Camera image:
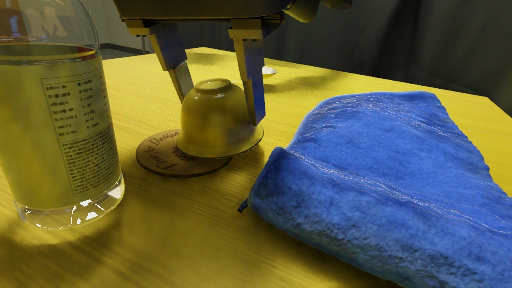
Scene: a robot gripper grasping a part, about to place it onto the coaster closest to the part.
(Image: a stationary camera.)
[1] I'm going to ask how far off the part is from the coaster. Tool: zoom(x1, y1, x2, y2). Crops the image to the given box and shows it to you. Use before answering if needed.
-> zoom(60, 0, 320, 260)
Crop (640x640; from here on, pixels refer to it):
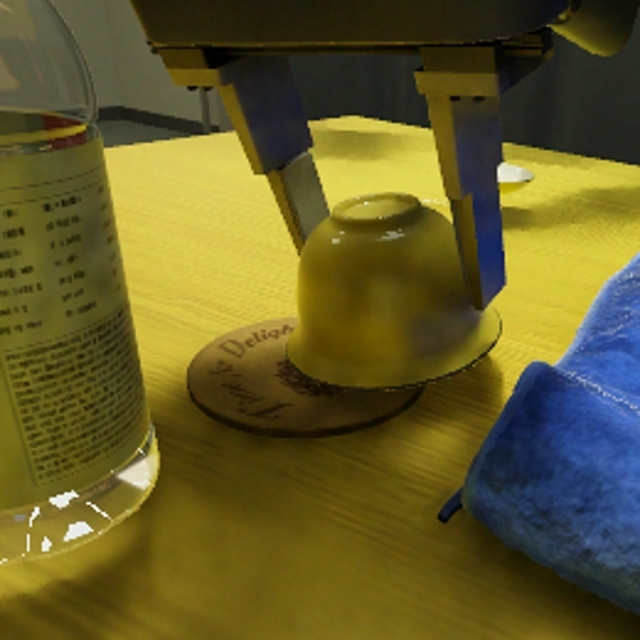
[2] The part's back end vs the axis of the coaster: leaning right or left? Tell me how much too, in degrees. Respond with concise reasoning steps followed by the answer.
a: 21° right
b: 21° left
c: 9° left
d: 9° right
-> Lower end at (395, 333)
50 mm back along its center line: (378, 219)
If it were straight, that would be at (399, 218)
The difference has a component of 20.5 px left
At about 2.6 px/mm, that's 20.5 / 2.6 = 7.9 mm
Its back end leans asin(7.9 / 50) = 9° that way, so its lower end points right
So: c
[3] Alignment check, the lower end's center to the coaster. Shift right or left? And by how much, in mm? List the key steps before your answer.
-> Lower end at (395, 333), coaster at (312, 363)
Gap along the axis ≈ 9.8 mm
Pushed straight on, it lands at (394, 353)
Its miss has a component of 82.1 px right
Scale that way ≈ 2.42 px/mm
Offset = 82.1 / 2.42 = 33.9 mm
So: left, 33.9 mm
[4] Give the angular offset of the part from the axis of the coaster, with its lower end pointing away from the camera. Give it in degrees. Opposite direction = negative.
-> 2
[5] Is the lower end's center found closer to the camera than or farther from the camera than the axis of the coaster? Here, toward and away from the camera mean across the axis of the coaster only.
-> farther
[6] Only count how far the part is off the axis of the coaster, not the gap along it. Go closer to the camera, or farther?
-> Closer.
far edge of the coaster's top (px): (318, 314)
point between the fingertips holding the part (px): (400, 277)
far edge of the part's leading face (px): (389, 289)
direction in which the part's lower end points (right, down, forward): [0.06, 0.86, 0.51]
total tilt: 9°
